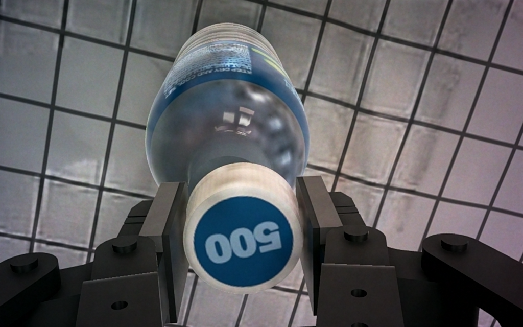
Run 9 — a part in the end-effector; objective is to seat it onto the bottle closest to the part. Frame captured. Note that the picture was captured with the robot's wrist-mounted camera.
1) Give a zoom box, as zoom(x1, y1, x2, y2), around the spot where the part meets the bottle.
zoom(150, 100, 350, 300)
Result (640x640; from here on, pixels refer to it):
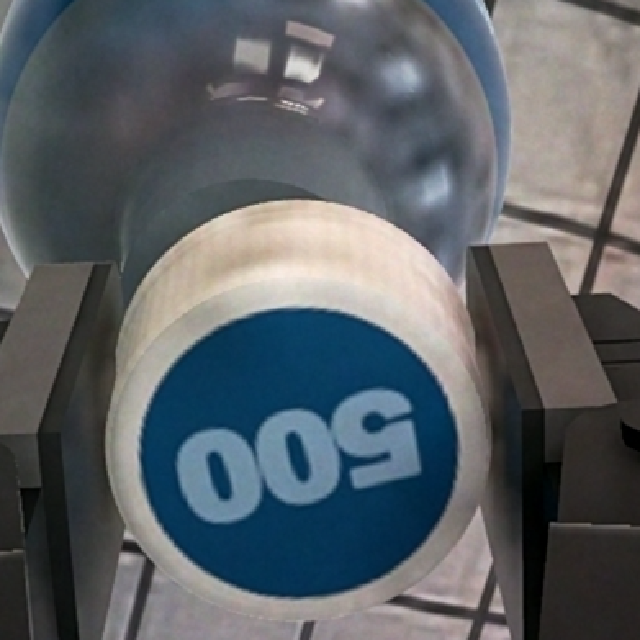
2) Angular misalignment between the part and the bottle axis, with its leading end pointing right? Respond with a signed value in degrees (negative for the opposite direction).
1
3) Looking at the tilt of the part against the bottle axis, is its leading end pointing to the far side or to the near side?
Far side
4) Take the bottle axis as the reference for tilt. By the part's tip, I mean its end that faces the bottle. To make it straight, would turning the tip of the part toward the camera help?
Yes
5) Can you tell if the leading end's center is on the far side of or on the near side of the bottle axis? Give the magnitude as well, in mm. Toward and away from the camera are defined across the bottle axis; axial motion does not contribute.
Far side, 0.1 mm
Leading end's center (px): (297, 371)
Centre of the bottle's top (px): (251, 305)
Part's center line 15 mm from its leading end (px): (299, 445)
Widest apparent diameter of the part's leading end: 361 px
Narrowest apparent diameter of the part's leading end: 333 px
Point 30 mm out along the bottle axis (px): (252, 453)
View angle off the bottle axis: 23 degrees
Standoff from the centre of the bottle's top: 14.9 mm
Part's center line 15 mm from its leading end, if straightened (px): (302, 451)
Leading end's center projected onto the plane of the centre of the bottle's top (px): (293, 304)
